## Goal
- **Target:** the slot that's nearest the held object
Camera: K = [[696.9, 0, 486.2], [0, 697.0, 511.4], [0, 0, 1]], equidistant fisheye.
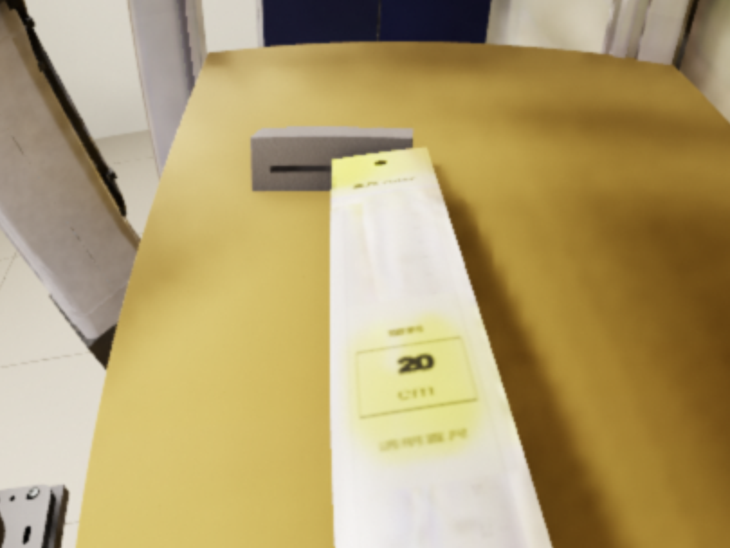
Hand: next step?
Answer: Tilt the held object's back end 5° to the left and 8° toward the top of the picture, pivoting on its leading end. Roll it 9° clockwise, as seen from its back end. Move the held object 25 mm to the left and 4 mm toward the bottom of the picture. Then guide it straight in.
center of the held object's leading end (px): (379, 154)
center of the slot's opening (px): (317, 168)
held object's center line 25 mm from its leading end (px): (382, 175)
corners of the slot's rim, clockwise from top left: (270, 165), (365, 165), (364, 172), (270, 172)
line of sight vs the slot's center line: 15°
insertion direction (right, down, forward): [-0.09, -0.65, 0.75]
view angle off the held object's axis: 19°
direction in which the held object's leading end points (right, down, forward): [-0.17, -0.75, 0.64]
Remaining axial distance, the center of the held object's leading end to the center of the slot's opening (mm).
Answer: Can't tell exactly from nearly end-on: probably 0 to 24 mm. A look from the side would help.
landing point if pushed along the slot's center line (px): (379, 153)
